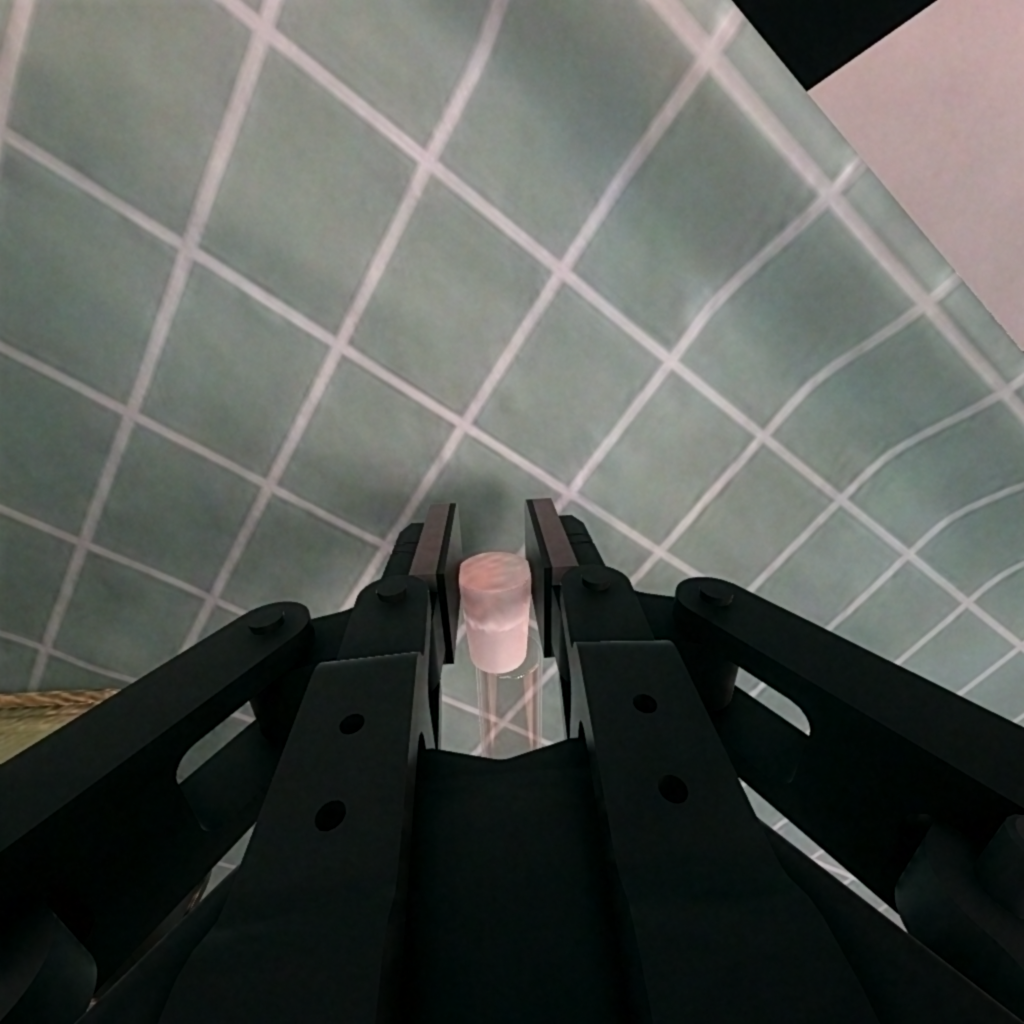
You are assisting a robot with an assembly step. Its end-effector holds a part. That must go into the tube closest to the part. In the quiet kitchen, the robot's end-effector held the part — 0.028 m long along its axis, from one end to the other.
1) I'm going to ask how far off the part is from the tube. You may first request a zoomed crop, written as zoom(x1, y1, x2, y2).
zoom(390, 530, 590, 730)
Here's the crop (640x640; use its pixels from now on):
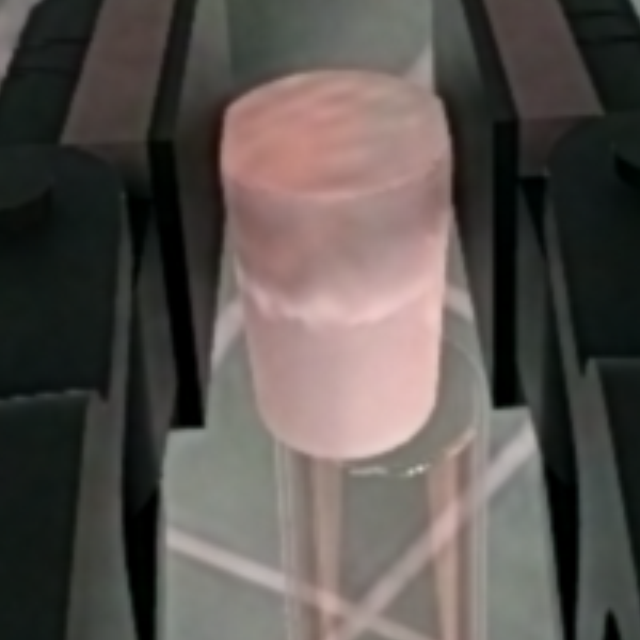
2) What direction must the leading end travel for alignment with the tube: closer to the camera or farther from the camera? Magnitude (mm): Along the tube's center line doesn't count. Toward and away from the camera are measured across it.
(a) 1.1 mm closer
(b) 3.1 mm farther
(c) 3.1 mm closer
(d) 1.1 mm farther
b
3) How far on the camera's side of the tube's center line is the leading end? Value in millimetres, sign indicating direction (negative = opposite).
3.1
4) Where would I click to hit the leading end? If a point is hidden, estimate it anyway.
[346, 397]
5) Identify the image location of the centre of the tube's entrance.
[380, 391]
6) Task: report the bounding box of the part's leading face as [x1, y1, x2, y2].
[256, 337, 436, 464]
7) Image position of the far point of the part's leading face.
[345, 337]
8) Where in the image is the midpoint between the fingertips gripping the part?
[330, 49]
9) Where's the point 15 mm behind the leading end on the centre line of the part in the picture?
[340, 258]
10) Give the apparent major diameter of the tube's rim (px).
197
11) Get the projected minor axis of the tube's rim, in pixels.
138
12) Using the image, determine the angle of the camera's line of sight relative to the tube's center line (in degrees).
48
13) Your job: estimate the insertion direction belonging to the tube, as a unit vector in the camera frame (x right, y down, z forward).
[0.02, 0.91, 0.41]
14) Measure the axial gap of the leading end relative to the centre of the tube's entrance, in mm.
2.3
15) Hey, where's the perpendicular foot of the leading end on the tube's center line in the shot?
[379, 371]
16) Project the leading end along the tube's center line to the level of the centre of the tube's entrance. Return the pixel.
[347, 417]
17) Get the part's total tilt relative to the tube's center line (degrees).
0
